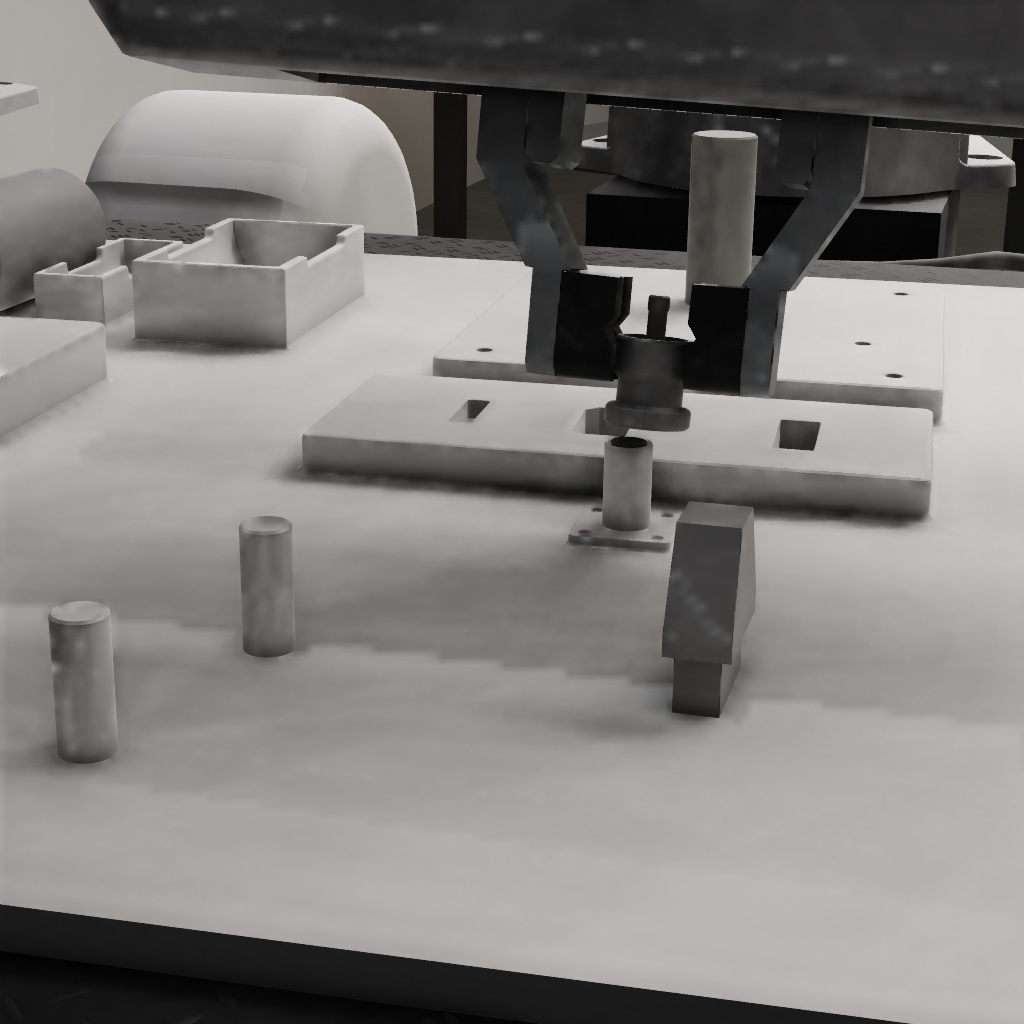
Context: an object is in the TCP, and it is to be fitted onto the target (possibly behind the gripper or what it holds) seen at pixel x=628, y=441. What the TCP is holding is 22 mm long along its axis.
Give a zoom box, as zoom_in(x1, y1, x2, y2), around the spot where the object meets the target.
zoom_in(530, 270, 790, 530)
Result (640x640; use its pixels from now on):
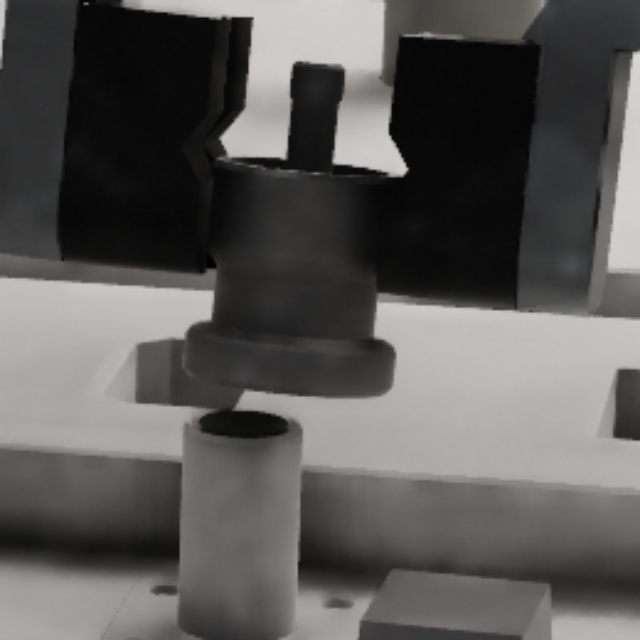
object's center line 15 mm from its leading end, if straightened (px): (294, 170)

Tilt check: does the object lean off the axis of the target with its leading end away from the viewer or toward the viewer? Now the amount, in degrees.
toward, 9°

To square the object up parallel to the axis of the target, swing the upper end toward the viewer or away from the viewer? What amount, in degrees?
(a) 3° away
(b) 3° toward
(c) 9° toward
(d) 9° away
c
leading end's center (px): (286, 383)
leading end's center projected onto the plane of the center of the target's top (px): (285, 423)
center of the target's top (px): (243, 422)
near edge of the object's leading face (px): (288, 395)
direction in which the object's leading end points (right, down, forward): [-0.09, 0.98, 0.17]

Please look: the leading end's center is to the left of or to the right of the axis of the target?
right

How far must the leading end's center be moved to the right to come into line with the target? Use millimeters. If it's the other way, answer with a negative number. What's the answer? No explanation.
-2.9
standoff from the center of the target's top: 2.9 mm
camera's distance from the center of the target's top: 32.1 cm

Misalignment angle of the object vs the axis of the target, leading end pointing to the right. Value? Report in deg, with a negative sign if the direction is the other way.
-4

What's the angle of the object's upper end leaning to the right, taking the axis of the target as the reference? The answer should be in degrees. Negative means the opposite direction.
4
